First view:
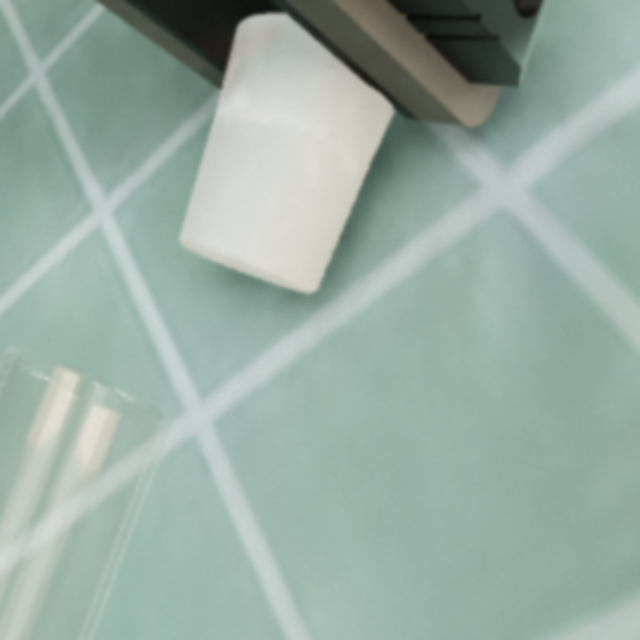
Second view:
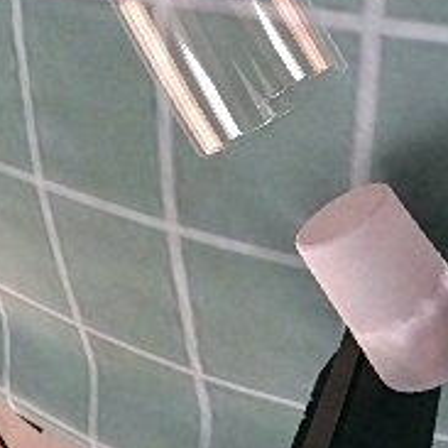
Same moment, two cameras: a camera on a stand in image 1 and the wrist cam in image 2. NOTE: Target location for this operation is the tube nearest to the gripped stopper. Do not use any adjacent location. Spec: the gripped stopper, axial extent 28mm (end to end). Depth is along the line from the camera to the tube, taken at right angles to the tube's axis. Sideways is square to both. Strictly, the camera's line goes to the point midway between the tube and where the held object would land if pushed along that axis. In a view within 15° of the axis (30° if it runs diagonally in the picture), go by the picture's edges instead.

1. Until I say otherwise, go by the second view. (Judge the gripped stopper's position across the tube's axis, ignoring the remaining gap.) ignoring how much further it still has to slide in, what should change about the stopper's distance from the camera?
make it closer
